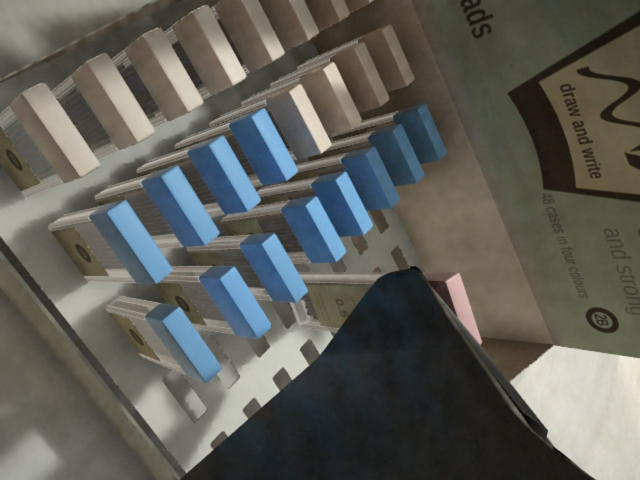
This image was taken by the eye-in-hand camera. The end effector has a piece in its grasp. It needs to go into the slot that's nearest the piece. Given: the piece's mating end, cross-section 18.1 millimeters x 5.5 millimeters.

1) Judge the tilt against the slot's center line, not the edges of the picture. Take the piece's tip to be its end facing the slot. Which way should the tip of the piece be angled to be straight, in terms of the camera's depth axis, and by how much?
Toward the camera, 6°
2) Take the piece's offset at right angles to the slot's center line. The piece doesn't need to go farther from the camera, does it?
No, it doesn't.
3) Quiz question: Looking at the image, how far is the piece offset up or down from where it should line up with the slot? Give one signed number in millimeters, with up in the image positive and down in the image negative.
+1.7 mm
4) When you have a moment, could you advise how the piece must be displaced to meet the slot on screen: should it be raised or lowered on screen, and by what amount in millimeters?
Lowered, 1.7 mm
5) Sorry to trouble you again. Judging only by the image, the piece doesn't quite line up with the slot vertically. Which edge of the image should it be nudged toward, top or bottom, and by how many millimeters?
Bottom, 1.7 mm
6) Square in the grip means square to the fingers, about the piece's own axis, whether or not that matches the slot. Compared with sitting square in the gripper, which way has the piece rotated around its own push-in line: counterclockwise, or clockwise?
It has rotated clockwise, by 24 degrees.
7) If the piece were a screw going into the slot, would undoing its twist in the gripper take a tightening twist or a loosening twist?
It would take a loosening twist of 24 degrees.
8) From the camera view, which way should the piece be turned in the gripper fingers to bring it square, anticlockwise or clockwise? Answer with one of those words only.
anticlockwise
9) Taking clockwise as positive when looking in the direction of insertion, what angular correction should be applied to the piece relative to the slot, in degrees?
-13°
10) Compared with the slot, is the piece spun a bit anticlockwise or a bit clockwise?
clockwise
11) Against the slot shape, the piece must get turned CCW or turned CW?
CCW
